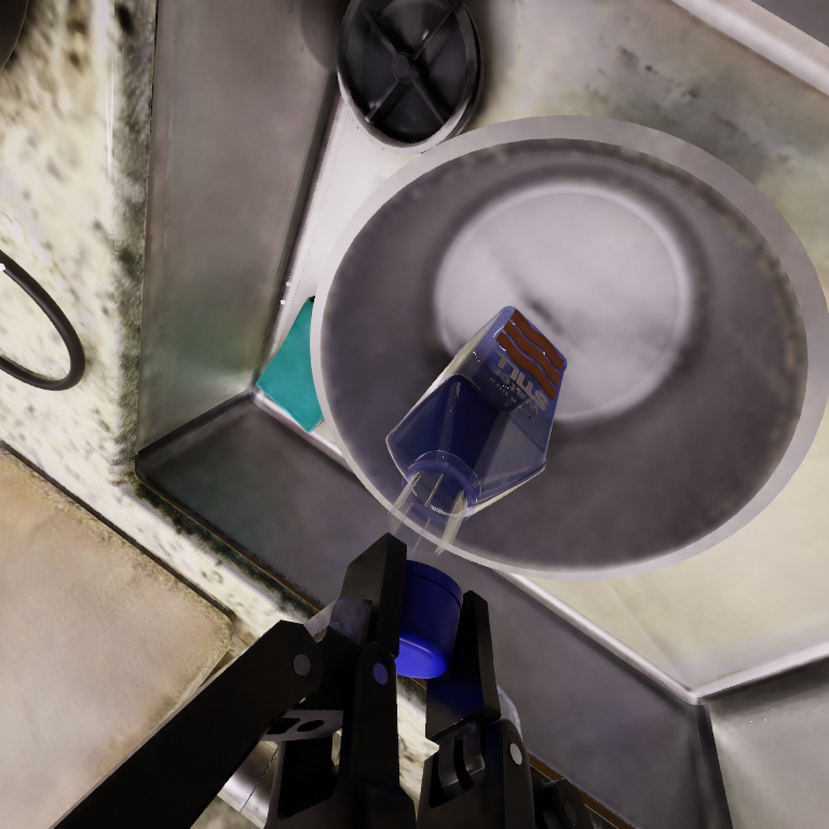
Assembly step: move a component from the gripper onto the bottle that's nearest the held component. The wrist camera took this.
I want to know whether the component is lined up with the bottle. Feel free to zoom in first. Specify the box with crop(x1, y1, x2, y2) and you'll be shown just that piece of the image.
crop(270, 440, 510, 680)
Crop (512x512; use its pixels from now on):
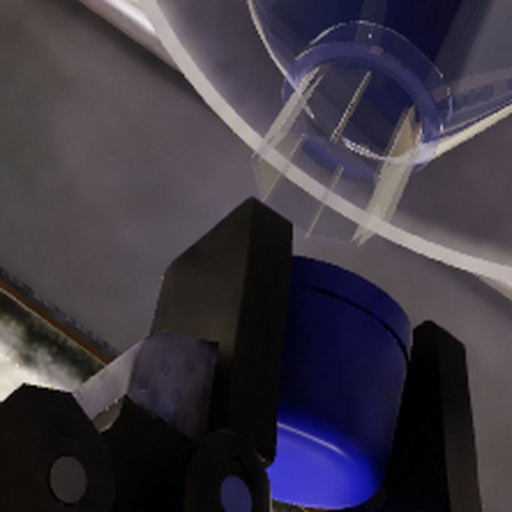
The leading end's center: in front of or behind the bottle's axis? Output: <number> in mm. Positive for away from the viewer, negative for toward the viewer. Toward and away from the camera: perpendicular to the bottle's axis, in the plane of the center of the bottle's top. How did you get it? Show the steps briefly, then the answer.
Leading end at (312, 312), bottle at (318, 190)
Gap along the axis ≈ 19.7 mm
Pushed straight on, it lands at (354, 222)
Its miss has a component of 11.1 px away from the viewer
Scale that way ≈ 3.89 px/mm
Offset = 11.1 / 3.89 = 2.9 mm
So: 2.9
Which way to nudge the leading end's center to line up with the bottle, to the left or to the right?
left
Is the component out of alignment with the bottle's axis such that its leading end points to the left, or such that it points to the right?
left
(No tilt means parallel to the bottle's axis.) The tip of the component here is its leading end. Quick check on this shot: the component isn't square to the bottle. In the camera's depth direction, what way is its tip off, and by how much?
Toward the camera, 7°
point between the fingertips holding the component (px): (311, 303)
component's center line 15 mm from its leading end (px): (285, 410)
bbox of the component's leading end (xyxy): [215, 253, 412, 366]
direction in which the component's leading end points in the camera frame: [0.25, -0.62, 0.74]
